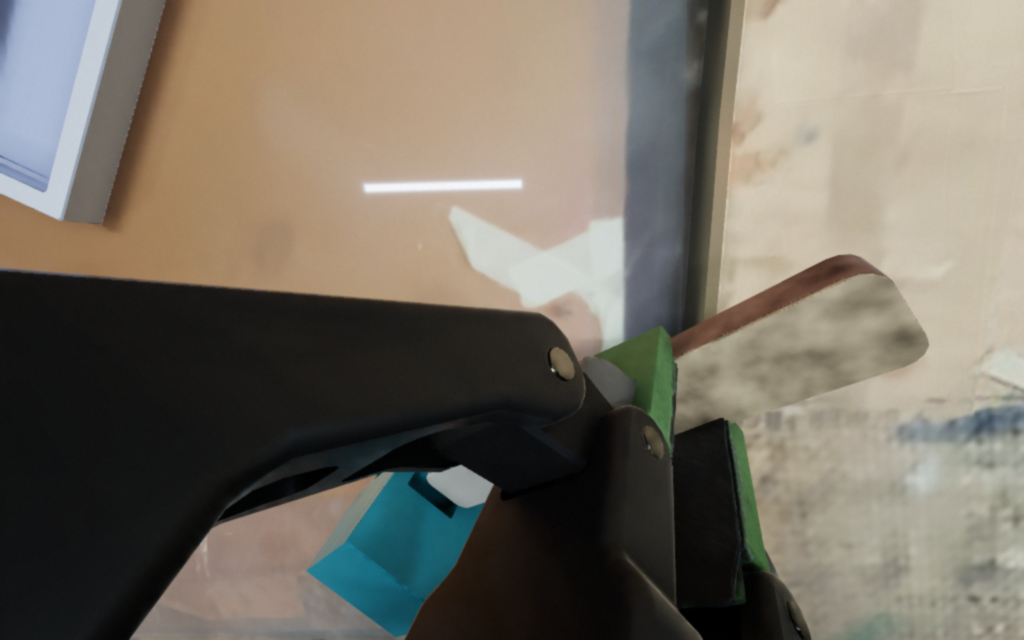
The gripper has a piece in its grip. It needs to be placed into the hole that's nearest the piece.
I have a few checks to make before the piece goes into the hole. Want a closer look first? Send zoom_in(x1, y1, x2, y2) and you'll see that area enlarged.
zoom_in(390, 430, 500, 540)
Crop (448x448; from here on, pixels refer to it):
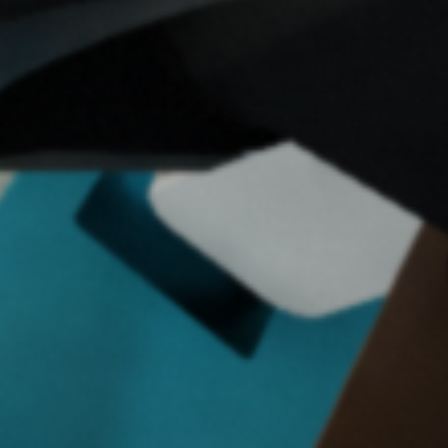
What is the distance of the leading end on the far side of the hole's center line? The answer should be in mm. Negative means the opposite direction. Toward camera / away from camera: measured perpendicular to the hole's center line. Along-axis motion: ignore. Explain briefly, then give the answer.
Leading end at [230, 227], hole at [181, 254]
Gap along the axis ≈ 9.8 mm
Pushed straight in, it lands at [184, 259]
Its miss has a component of 0.0 px away from the camera
Scale that way ≈ 8.78 px/mm
Offset = 0.0 / 8.78 = 0.0 mm
Answer: 0.0
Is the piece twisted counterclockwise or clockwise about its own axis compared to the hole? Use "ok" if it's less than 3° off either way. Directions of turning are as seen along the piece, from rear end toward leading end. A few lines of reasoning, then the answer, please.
Across its leading end, its midline runs from [156, 170] to [302, 283]
Matched to the hole, that would run from [160, 162] to [298, 291]
So it's rolled about 5° counterclockwise
Answer: counterclockwise
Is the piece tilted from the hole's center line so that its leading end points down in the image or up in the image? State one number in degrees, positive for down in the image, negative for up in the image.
-7
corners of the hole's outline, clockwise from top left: [116, 149], [286, 286], [249, 363], [70, 220]
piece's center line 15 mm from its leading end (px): [319, 191]
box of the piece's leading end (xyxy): [138, 135, 316, 320]
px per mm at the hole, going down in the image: 9.9
